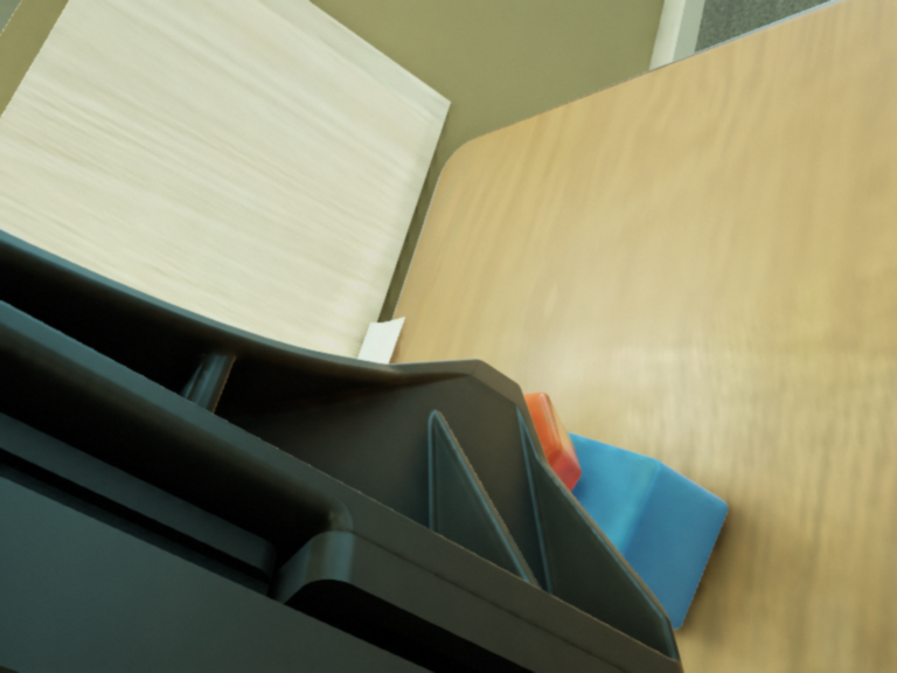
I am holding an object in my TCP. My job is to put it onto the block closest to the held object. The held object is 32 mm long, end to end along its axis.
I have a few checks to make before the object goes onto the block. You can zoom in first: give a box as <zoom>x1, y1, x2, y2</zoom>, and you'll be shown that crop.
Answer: <zoom>350, 283, 740, 673</zoom>
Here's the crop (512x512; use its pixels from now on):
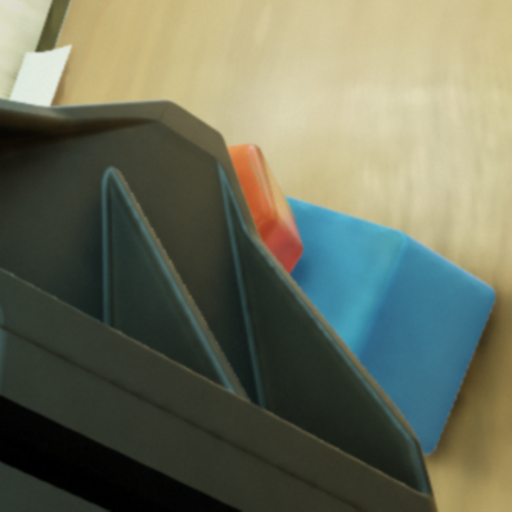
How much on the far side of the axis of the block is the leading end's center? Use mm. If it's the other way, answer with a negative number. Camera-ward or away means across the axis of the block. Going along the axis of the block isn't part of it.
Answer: 7.9
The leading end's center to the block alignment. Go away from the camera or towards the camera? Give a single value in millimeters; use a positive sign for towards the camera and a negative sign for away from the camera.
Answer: 7.9
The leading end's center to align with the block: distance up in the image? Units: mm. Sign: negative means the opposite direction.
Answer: -4.0
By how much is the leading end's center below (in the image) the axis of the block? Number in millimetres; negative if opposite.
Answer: -4.0
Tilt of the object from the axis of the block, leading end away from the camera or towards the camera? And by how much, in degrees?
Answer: 5° towards
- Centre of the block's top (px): [298, 294]
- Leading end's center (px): [270, 253]
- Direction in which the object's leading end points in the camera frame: [0.75, 0.43, 0.51]
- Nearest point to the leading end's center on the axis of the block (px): [292, 291]
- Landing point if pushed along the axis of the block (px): [276, 256]
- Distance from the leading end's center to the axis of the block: 8.9 mm
